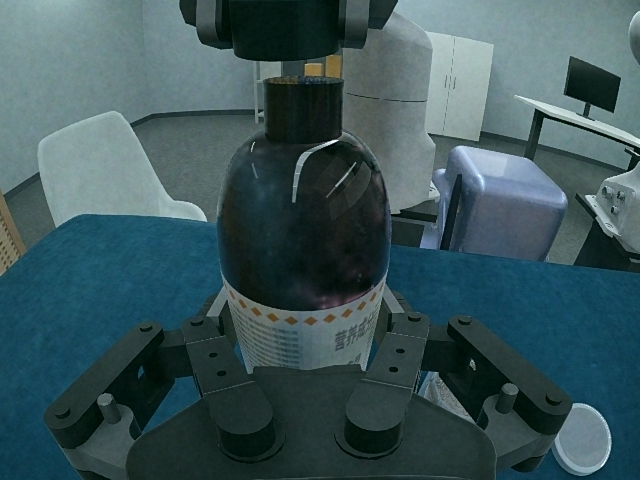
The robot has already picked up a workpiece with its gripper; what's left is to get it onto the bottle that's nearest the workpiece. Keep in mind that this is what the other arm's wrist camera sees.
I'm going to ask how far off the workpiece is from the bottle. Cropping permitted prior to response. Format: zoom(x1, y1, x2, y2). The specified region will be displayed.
zoom(150, 0, 370, 220)
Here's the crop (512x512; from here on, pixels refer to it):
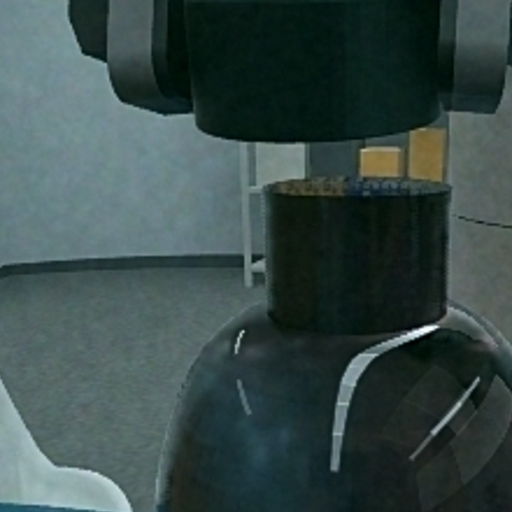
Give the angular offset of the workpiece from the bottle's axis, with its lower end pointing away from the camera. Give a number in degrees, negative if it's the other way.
13.5
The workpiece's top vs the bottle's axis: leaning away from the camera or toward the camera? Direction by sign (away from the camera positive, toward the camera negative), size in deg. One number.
-13.5
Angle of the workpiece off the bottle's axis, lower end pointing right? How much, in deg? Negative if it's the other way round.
1.2
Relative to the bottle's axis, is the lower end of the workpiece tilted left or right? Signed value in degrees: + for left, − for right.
-1.2
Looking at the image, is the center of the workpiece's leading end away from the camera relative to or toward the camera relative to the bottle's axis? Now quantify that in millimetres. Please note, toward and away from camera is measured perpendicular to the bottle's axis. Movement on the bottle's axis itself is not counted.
Unclear from this view: probably between 18 mm toward and 5 mm toward. A closer look or another angle would help.
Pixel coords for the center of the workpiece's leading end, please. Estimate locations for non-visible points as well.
(318, 111)
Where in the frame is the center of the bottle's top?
(357, 183)
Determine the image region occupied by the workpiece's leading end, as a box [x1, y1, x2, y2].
[195, 87, 442, 144]
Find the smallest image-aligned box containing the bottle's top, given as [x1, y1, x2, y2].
[262, 175, 453, 194]
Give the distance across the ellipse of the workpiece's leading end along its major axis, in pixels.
247
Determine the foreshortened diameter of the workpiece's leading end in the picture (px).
55
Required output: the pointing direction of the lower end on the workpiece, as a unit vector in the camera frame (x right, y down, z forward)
[-0.02, 0.67, 0.75]
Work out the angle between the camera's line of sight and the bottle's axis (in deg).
84.3
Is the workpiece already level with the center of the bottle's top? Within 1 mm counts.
No
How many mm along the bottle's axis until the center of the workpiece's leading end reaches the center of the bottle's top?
10 mm
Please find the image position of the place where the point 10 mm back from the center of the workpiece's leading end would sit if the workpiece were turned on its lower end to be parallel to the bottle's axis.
(318, 28)
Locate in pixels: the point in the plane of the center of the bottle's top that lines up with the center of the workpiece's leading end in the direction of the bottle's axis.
(318, 190)
